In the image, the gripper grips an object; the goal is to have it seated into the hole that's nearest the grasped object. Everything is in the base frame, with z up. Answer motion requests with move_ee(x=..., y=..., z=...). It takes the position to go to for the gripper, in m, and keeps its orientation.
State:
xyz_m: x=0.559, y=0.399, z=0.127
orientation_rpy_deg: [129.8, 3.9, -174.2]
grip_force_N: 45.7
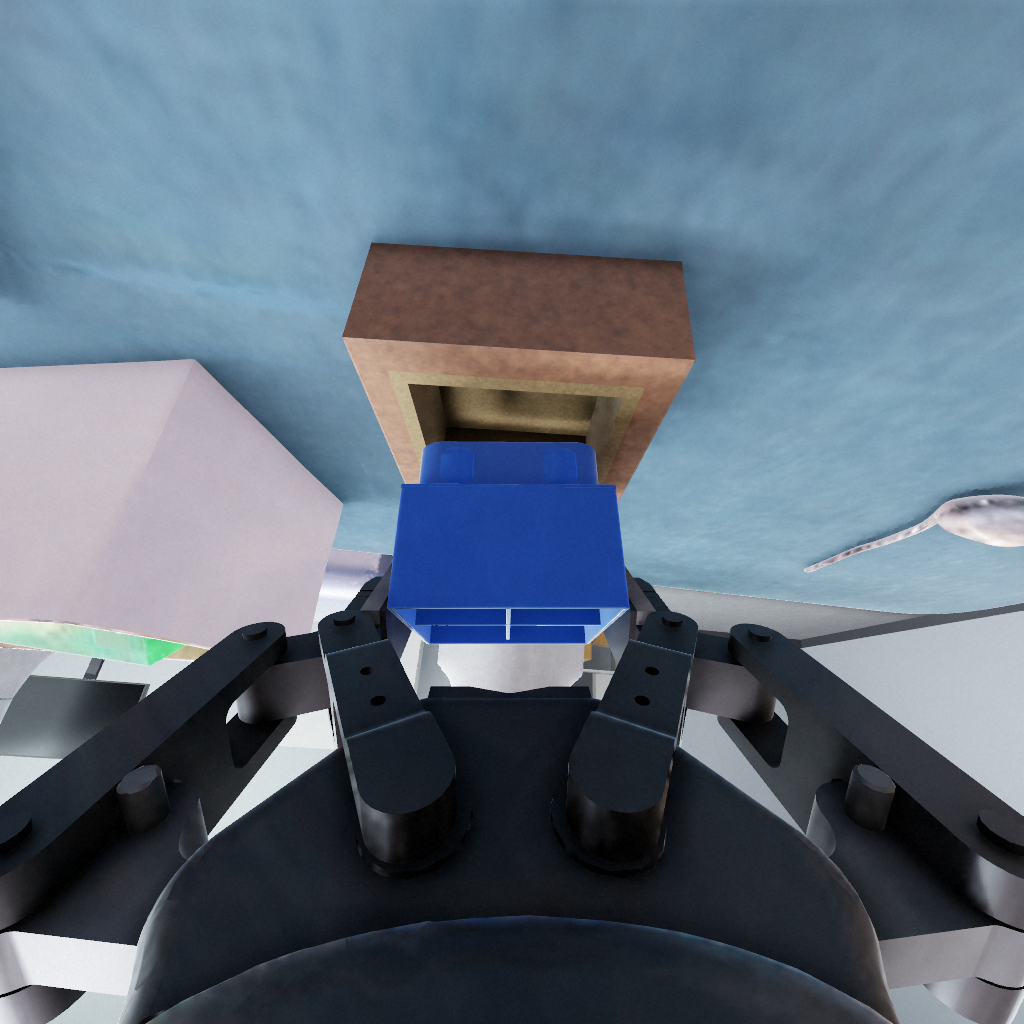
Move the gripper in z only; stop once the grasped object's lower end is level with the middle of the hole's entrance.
move_ee(x=0.559, y=0.399, z=0.114)
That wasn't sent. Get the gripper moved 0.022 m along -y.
move_ee(x=0.559, y=0.377, z=0.127)
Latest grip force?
45.7 N
